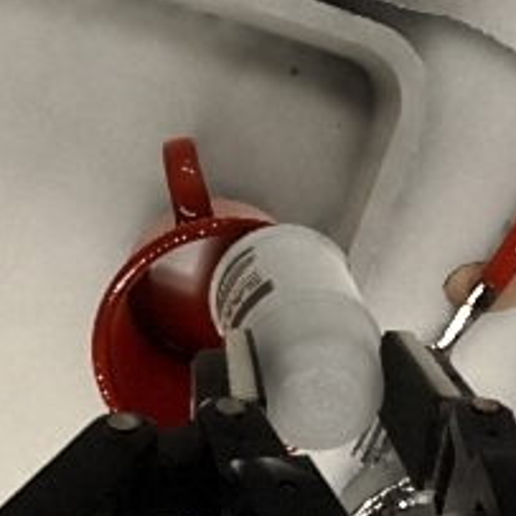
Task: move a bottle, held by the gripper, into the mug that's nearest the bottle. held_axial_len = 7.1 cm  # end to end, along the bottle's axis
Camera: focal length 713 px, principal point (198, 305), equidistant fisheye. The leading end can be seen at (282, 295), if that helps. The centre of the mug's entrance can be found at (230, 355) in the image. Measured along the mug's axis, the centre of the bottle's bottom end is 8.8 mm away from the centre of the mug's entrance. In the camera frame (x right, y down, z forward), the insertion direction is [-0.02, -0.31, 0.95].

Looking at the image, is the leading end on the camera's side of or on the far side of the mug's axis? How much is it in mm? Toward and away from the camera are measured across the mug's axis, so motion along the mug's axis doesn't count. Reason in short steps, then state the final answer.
Leading end at (282, 295), mug at (230, 355)
Gap along the axis ≈ 8.8 mm
Pushed straight in, it lands at (279, 287)
Its miss has a component of 52.4 px towards the camera
Scale that way ≈ 2.88 px/mm
Offset = 52.4 / 2.88 = 18.2 mm
So: camera's side, 18.2 mm
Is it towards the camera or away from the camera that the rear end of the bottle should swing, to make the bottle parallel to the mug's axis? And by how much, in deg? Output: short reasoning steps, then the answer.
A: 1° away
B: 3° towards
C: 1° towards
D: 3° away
If it were straight, the bottle would be seen about 19° from end-on
It's seen about 22° from end-on
Its rear end leans 22 - 19 = 3° away from the camera, so its leading end points towards the camera
So: B
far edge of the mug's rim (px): (260, 457)
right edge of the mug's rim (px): (347, 322)
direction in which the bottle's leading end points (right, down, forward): [-0.03, -0.35, 0.93]
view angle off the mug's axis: 22°
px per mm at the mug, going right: 3.0
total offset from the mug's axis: 28.2 mm
